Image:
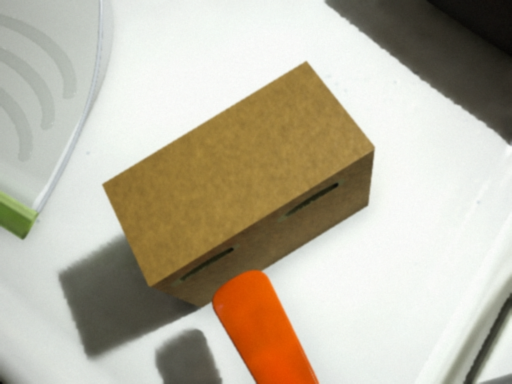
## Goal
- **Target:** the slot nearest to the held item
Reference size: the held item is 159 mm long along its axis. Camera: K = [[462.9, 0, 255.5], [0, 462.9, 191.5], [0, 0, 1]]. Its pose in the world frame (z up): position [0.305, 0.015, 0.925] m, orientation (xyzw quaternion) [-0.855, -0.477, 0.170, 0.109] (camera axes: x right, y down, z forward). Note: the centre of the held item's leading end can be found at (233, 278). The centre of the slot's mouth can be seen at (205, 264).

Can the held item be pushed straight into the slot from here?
Not yet. Shift the held item 7 mm left and 3 mm to the near side. Then push it straight in.
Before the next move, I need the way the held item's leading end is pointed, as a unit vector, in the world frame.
[-1.00, 0.02, 0.00]
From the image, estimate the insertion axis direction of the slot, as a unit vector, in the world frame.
[-1.00, 0.00, 0.00]
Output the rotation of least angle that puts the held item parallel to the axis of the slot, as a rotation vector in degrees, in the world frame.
[0, 0, 1]
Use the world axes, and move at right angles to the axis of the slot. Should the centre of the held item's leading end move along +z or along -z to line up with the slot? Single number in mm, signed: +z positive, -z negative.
+4
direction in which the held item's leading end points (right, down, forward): [-0.47, -0.79, 0.39]
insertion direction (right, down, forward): [-0.49, -0.78, 0.39]
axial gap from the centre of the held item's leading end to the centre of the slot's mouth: 9 mm
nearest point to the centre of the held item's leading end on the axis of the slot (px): (215, 285)
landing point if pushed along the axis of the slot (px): (222, 258)
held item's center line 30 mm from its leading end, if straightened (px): (274, 353)
